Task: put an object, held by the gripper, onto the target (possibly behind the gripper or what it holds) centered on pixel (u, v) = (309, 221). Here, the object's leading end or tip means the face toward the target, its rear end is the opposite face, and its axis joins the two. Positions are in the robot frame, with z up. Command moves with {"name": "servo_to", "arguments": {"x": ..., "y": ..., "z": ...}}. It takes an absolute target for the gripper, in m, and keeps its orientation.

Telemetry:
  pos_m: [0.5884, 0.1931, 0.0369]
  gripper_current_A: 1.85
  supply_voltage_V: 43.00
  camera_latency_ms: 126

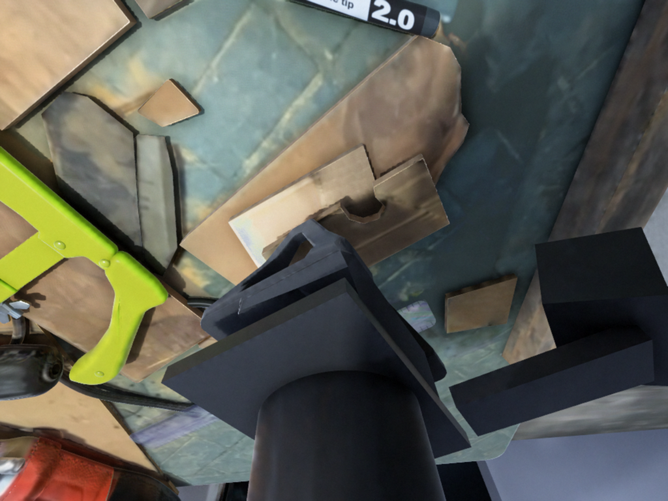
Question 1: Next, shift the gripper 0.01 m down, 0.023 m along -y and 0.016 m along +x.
{"name": "servo_to", "arguments": {"x": 0.6044, "y": 0.1701, "z": 0.0269}}
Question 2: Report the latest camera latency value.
126 ms
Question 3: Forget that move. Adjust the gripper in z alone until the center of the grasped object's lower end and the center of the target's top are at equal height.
{"name": "servo_to", "arguments": {"x": 0.5884, "y": 0.1931, "z": 0.0197}}
